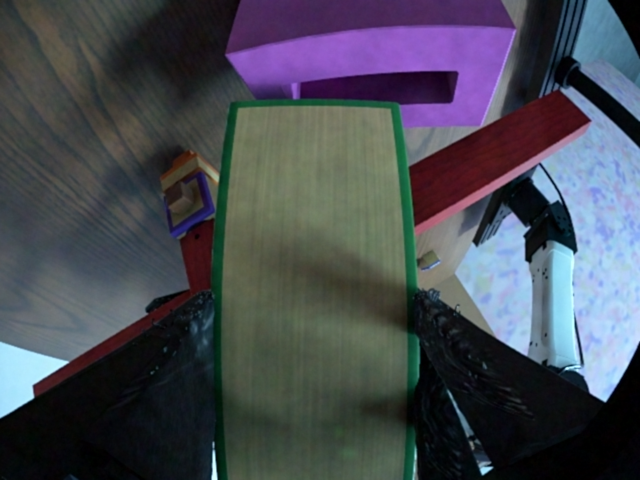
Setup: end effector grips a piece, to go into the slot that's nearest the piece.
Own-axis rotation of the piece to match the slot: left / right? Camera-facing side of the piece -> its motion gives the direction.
left

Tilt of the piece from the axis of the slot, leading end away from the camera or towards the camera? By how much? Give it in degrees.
1° away

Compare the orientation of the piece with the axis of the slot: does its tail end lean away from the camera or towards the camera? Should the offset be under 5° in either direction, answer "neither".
neither

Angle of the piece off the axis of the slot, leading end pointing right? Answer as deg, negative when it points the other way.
-1
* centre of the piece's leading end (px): [314, 109]
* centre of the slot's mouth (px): [371, 91]
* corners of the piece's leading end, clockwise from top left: [228, 100], [399, 101], [390, 123], [237, 123]
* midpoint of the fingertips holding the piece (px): [314, 308]
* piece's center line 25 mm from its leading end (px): [314, 166]
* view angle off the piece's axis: 54°
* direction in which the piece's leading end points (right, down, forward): [-0.01, -0.97, 0.22]
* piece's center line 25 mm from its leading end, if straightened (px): [312, 167]
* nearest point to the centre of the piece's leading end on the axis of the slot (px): [372, 111]
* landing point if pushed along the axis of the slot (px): [315, 89]
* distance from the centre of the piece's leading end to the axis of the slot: 22.6 mm
